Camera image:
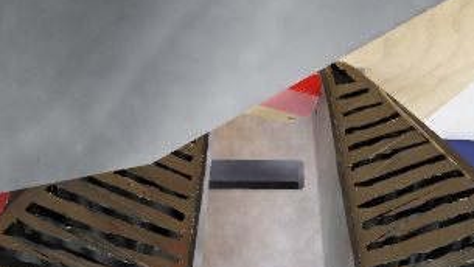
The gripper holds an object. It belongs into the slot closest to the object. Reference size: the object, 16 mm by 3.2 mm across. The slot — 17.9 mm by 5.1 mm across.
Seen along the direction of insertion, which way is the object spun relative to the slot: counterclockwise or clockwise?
It's spun clockwise.
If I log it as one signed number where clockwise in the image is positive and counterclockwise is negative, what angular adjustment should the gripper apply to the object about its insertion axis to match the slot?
-13.9°
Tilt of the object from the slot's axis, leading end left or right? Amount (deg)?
Left, 1.7 deg
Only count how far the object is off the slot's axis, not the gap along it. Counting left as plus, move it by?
1.0 mm
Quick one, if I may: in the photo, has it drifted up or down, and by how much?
Up, 8.8 mm
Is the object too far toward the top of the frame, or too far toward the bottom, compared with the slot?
Too far toward the top
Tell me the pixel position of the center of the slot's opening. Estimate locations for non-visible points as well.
[251, 174]
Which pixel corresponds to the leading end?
[257, 109]
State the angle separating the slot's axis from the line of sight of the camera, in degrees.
12.8 deg
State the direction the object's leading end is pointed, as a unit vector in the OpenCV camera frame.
[-0.01, 0.24, 0.97]
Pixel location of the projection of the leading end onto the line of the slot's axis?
[252, 161]
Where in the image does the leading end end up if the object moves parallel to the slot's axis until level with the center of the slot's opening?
[256, 124]
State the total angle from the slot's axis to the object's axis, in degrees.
5.6 deg
